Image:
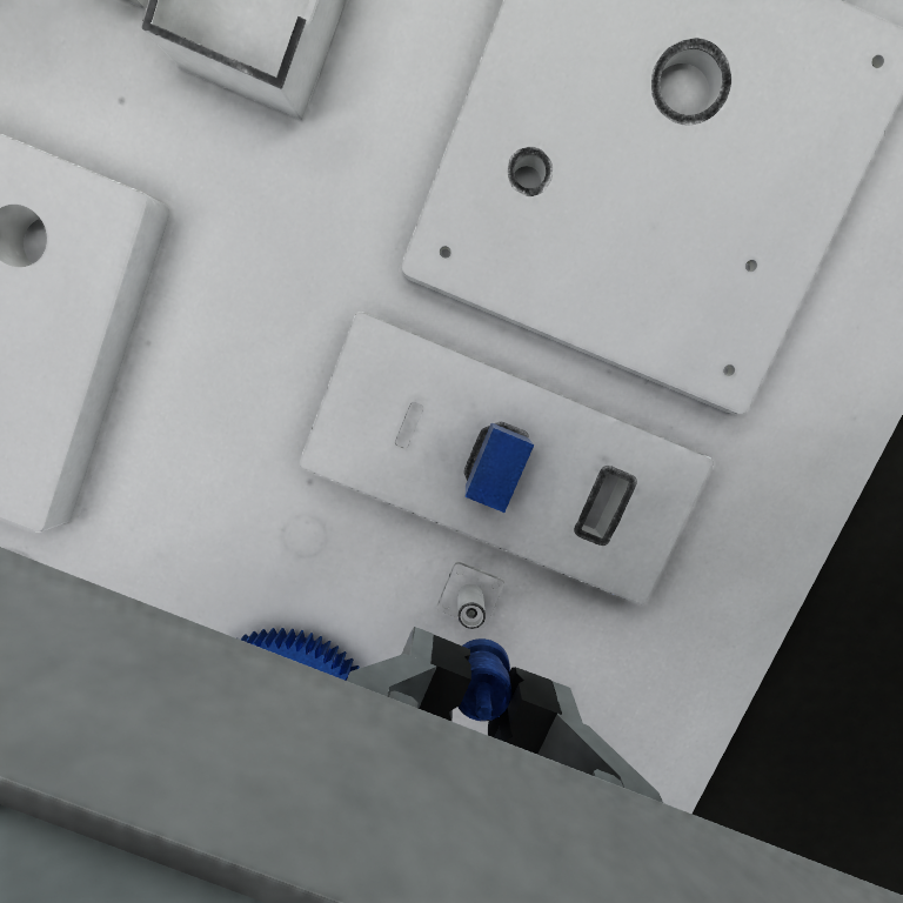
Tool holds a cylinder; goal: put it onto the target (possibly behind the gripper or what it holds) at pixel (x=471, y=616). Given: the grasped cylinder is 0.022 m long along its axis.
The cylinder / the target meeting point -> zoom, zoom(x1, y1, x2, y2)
zoom(390, 560, 550, 720)
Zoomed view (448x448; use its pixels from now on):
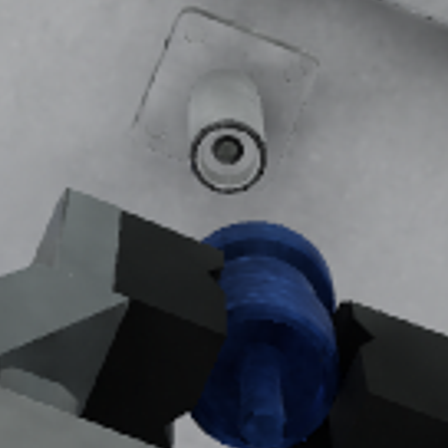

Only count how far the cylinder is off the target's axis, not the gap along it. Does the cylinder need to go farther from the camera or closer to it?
Closer to the camera, by 1.0 mm.

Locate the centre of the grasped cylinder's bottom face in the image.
(254, 291)

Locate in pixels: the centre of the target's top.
(227, 159)

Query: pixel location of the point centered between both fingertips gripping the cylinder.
(246, 333)

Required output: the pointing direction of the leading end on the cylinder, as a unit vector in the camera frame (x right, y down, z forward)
[0.01, -0.15, 0.99]

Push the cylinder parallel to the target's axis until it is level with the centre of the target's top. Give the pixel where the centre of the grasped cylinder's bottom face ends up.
(245, 167)
